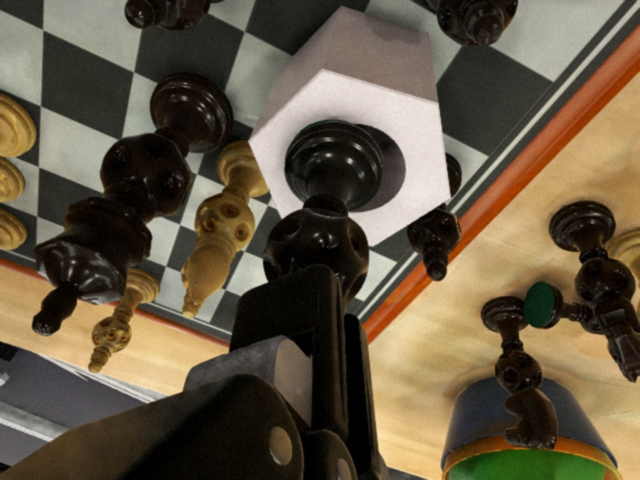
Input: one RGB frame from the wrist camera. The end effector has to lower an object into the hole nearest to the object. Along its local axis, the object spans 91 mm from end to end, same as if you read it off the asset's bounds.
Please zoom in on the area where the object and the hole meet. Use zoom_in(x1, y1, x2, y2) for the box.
zoom_in(200, 40, 510, 350)
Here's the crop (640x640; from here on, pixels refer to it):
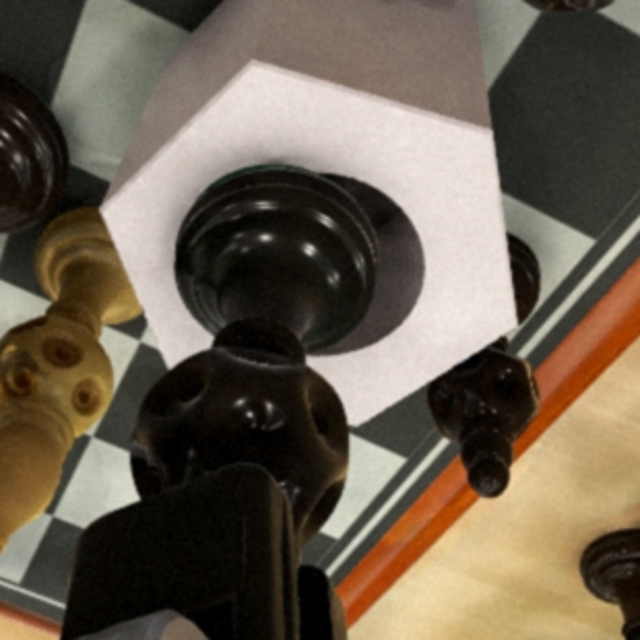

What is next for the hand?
Move the object 6.0 mm right and 3.3 mm to the far side. Then slide it straight in.

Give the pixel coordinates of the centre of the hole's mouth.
(311, 271)

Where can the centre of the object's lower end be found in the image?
(276, 253)

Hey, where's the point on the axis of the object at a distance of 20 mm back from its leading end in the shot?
(263, 329)

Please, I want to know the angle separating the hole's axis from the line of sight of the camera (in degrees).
34

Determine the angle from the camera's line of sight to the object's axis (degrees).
33

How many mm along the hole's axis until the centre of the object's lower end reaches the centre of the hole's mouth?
1.5 mm

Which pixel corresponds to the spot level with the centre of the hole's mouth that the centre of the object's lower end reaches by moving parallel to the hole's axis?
(277, 247)

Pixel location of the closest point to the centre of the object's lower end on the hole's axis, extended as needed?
(310, 276)

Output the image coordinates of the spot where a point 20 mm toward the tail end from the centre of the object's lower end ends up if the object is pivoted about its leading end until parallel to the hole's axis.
(262, 329)
